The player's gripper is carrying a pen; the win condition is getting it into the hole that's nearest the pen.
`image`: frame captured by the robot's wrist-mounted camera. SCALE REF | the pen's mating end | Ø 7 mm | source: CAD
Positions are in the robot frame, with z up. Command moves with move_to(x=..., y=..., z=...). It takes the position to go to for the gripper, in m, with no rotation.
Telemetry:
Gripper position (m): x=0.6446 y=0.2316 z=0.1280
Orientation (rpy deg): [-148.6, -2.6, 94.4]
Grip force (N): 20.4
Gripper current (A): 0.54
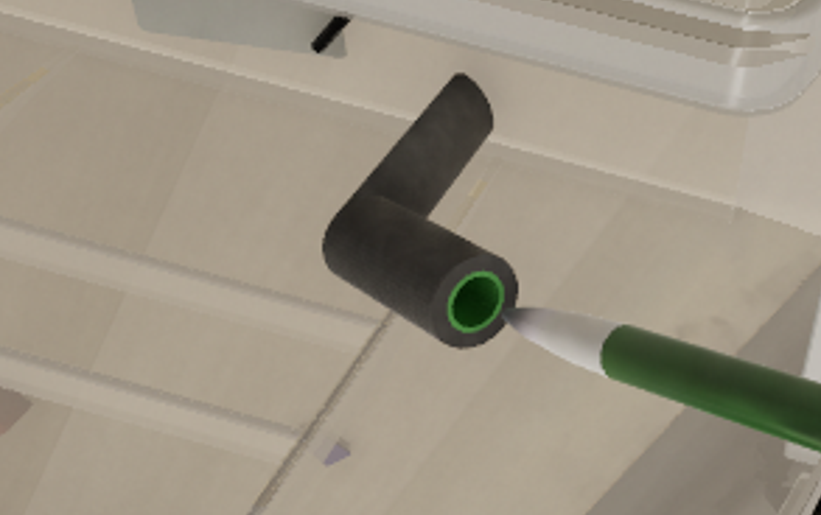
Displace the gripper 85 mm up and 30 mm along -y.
move_to(x=0.6446, y=0.2016, z=0.2130)
